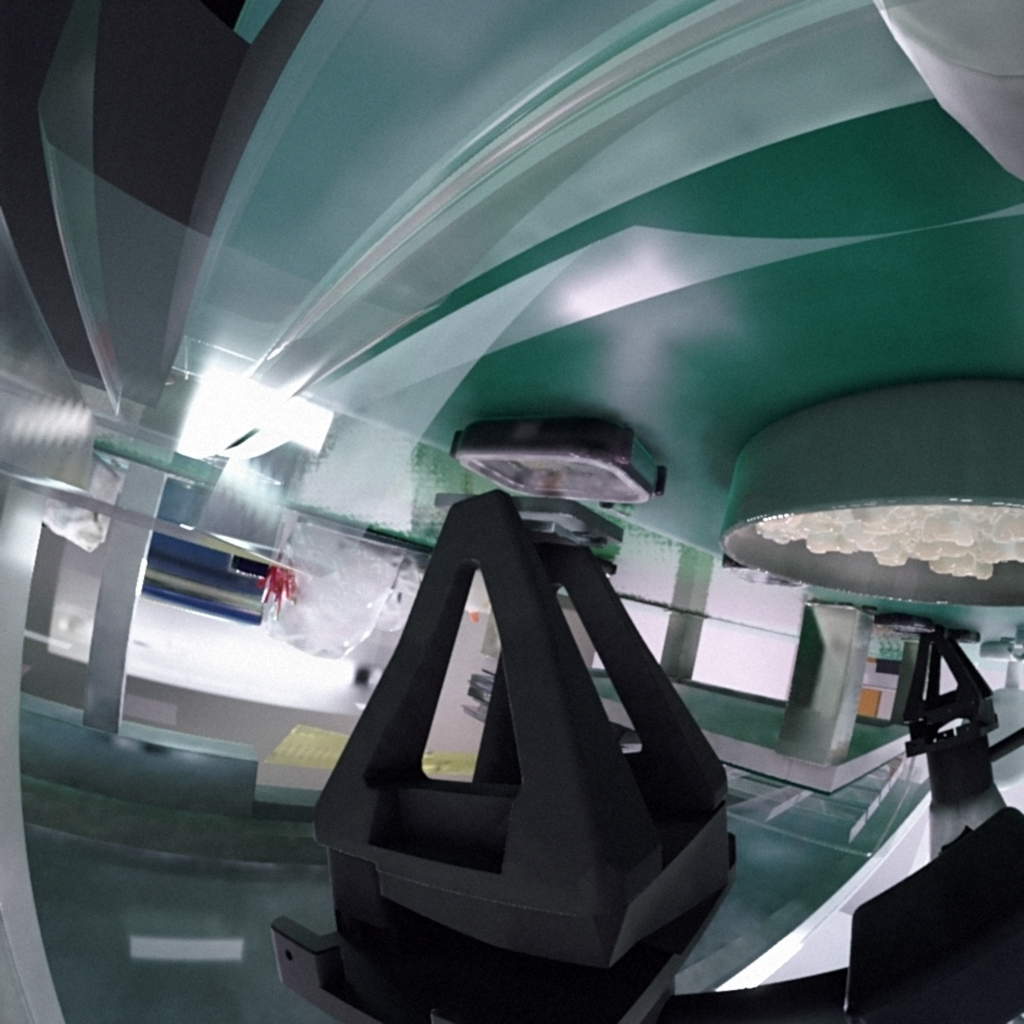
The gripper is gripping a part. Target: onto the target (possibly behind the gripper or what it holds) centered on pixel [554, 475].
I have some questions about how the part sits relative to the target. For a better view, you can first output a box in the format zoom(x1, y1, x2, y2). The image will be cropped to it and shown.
zoom(370, 250, 780, 660)
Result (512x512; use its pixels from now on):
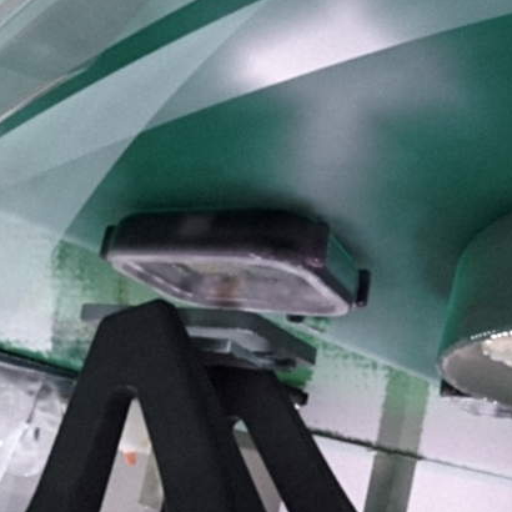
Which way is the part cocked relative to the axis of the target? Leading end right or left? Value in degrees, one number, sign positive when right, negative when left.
-1
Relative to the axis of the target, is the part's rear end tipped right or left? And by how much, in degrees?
1° right
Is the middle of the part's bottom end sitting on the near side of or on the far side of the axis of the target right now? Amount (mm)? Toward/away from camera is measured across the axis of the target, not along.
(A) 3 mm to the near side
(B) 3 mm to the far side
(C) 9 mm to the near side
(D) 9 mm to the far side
A
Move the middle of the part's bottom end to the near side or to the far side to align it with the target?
Far side
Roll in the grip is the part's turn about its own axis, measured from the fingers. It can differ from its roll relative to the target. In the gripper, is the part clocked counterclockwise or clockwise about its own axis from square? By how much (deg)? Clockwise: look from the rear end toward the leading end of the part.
1° clockwise
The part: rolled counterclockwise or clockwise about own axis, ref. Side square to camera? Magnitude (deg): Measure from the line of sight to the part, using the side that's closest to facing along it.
34° counterclockwise
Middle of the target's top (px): (230, 281)
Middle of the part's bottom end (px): (200, 327)
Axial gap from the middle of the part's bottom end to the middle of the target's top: 11 mm
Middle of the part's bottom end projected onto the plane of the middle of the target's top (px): (211, 273)
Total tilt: 1°
